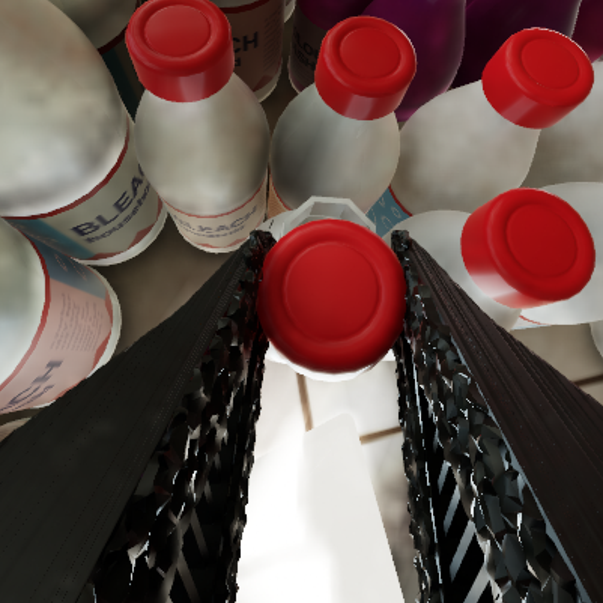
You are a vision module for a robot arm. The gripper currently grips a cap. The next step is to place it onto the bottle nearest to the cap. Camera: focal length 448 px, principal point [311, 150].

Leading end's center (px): [331, 303]
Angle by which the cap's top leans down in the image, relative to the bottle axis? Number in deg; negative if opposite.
-5
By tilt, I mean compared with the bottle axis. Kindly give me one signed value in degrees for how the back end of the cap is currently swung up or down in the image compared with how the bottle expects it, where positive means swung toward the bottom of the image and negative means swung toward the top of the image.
-5°
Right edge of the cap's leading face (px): [400, 302]
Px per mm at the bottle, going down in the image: 4.2
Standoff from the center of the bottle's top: 5.5 mm
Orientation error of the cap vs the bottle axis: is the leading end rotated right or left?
Right
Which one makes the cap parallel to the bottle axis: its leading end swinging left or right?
Left
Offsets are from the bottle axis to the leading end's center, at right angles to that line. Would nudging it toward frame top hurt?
No
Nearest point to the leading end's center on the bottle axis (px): [333, 236]
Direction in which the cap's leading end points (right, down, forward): [0.03, 0.50, 0.86]
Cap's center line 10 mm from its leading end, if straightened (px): [338, 298]
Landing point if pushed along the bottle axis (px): [327, 306]
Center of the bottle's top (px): [329, 242]
